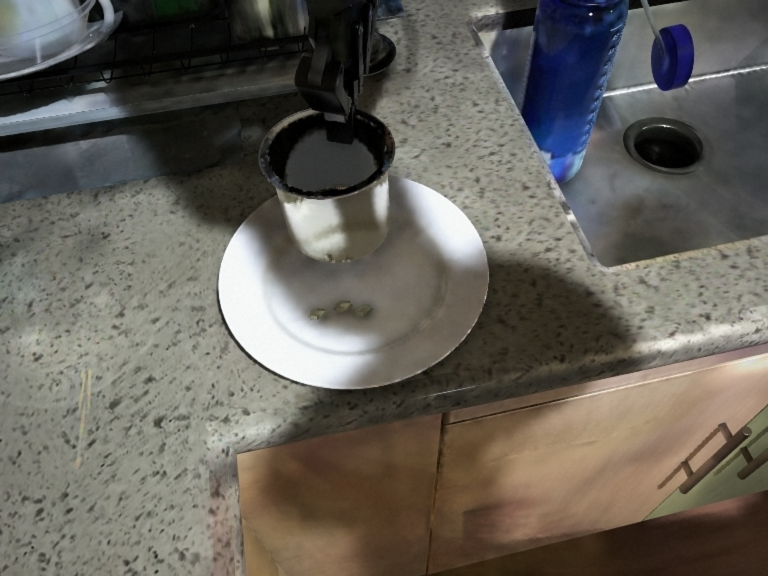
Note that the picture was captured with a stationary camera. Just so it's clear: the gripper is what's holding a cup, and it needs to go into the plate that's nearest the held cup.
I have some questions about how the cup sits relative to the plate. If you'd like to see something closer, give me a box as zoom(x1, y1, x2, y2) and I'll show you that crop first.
zoom(40, 20, 510, 490)
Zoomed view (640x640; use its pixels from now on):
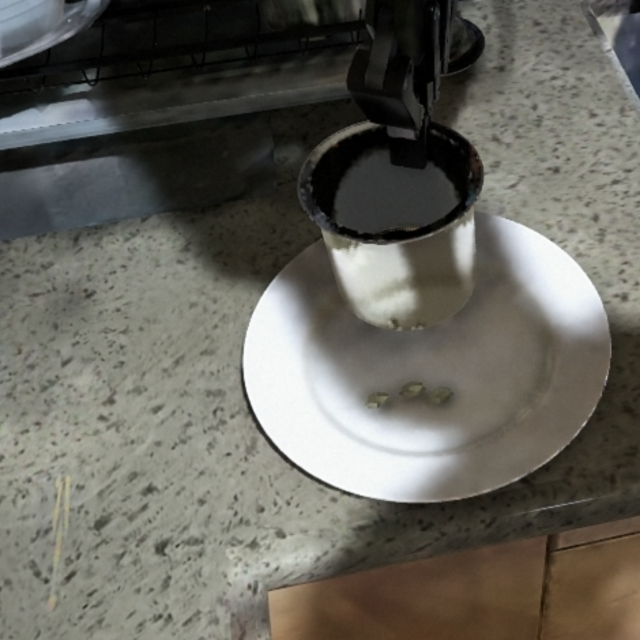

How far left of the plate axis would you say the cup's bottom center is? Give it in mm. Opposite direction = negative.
4.9

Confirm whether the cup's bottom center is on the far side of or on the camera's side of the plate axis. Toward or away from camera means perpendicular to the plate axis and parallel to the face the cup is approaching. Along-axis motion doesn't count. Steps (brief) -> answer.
Bottom at (407, 277), plate at (422, 336)
Gap along the axis ≈ 17.2 mm
Pushed straight in, it lands at (410, 295)
Its miss has a component of 41.5 px away from the camera
Scale that way ≈ 1.26 px/mm
Offset = 41.5 / 1.26 = 32.9 mm
Final answer: far side

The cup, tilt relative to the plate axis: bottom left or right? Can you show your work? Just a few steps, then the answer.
Bottom at (407, 277)
50 mm back along its center line: (398, 219)
If it were straight, that would be at (400, 219)
The difference has a component of 2.4 px left
At about 1.77 px/mm, that's 2.4 / 1.77 = 1.4 mm
Its back end leans asin(1.4 / 50) = 2° that way, so its bottom points right
Final answer: right

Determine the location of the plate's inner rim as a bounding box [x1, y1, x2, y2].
[248, 214, 597, 491]

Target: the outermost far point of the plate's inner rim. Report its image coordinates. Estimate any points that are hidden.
(407, 213)

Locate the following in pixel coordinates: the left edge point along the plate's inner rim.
(247, 356)

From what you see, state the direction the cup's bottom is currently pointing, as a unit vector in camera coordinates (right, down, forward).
[0.05, 0.58, 0.81]

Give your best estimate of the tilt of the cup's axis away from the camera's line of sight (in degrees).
42°

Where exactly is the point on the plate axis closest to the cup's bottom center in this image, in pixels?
(420, 318)
